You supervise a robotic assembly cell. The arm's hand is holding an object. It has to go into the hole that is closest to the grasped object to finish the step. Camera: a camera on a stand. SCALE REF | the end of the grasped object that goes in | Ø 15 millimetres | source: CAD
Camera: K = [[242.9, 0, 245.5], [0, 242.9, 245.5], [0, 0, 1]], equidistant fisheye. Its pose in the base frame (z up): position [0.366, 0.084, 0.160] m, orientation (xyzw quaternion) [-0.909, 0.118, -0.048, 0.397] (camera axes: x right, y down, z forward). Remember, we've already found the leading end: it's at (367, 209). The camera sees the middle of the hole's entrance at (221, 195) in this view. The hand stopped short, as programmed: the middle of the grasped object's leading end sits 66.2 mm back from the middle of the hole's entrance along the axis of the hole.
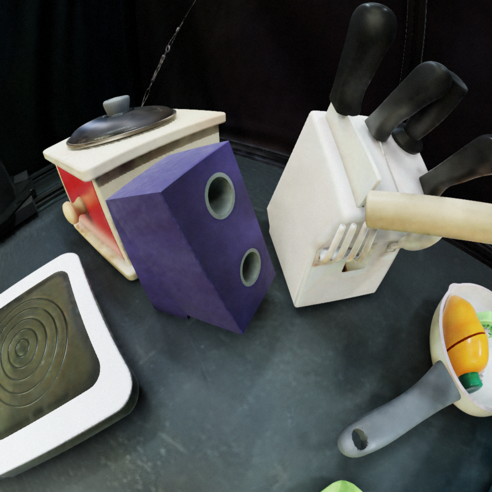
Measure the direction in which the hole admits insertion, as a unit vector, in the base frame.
[-0.70, 0.65, -0.30]

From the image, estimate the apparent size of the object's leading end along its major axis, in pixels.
38 px

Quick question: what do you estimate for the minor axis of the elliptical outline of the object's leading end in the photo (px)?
4 px

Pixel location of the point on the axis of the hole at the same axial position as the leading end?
(365, 193)

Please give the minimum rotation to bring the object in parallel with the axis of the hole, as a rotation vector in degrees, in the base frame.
[-1, 0, 2]

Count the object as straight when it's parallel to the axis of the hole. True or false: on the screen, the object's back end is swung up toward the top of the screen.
False

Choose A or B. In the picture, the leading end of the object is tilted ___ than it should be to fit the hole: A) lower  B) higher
B

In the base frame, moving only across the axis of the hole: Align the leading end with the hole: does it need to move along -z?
No

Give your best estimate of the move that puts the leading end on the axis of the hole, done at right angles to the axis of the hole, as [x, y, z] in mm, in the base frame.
[-3.4, -0.2, 7.3]

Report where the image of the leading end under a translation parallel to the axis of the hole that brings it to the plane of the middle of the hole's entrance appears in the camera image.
(228, 207)

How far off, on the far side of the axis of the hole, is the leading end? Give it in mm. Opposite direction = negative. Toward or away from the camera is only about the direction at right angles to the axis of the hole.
+5.7

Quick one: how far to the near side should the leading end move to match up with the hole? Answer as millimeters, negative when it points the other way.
+5.7

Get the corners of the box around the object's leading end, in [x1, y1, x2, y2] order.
[364, 190, 369, 227]

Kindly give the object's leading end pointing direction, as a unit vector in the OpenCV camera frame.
[-0.82, -0.11, 0.56]
